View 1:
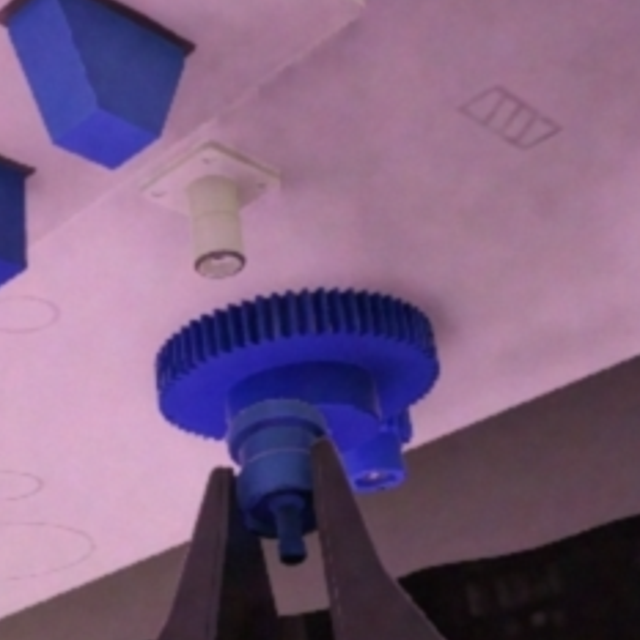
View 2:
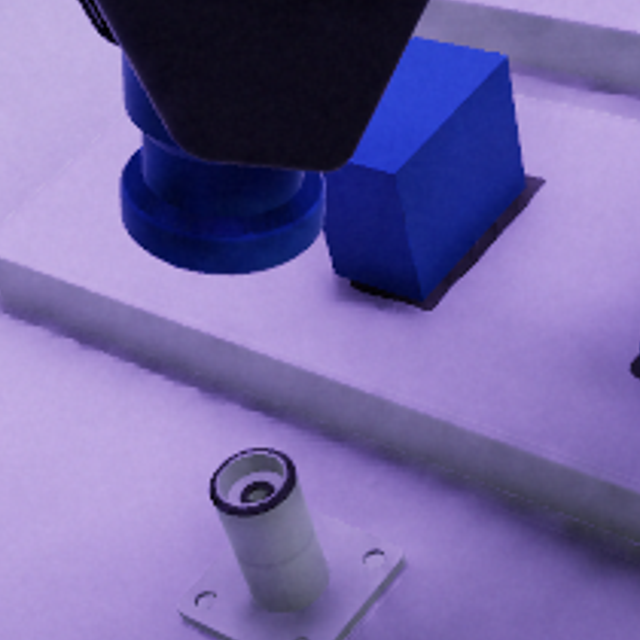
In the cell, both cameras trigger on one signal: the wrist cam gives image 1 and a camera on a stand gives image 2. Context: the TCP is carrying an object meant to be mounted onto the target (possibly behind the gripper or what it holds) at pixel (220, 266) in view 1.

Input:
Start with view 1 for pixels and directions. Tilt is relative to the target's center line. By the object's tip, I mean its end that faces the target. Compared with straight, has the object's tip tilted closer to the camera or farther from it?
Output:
Farther from the camera.

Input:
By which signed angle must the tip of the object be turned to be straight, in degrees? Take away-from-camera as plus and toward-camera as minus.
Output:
-16°

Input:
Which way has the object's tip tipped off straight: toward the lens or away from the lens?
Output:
Away from the lens, by 16°.

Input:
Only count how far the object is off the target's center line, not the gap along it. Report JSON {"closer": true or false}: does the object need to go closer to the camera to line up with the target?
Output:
{"closer": false}

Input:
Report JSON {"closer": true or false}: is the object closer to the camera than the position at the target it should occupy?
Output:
{"closer": true}

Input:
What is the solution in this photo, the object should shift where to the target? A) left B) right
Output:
A

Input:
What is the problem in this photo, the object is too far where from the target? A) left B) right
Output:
B

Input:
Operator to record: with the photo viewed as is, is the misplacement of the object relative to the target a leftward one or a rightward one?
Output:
Rightward
